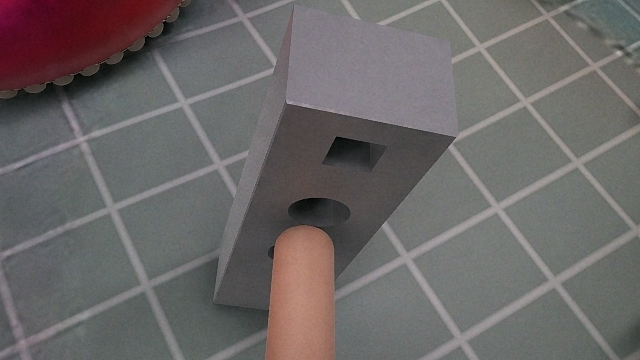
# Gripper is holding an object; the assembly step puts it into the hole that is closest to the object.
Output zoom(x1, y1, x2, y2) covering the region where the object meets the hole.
zoom(200, 100, 460, 360)
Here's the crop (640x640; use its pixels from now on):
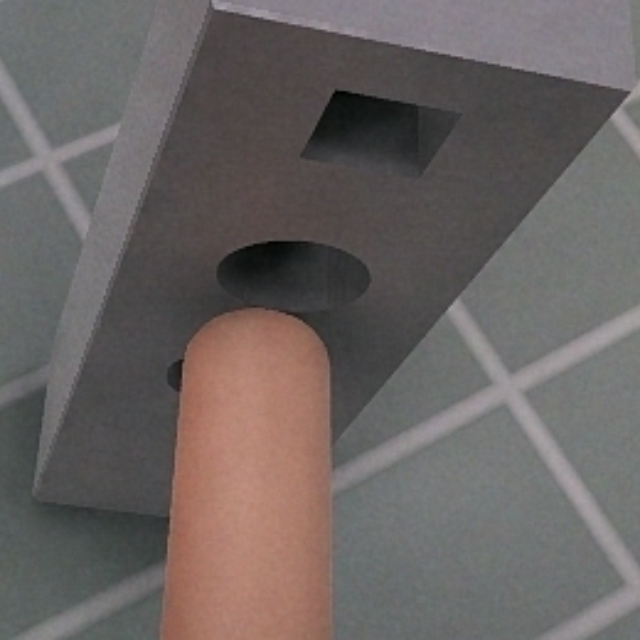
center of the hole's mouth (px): (293, 277)
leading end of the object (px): (257, 343)
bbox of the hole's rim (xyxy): [216, 240, 371, 311]
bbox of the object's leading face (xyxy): [192, 298, 322, 384]
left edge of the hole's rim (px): (216, 273)
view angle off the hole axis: 63 deg
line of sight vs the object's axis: 48 deg
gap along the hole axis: 4.1 mm
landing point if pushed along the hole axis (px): (259, 308)
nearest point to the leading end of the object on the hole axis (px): (291, 312)
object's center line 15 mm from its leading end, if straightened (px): (250, 474)
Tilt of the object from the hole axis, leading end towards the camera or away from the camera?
away
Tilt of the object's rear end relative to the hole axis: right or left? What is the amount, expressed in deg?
right, 1 deg
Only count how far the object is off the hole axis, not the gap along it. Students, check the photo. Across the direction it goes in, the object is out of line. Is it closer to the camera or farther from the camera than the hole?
Farther
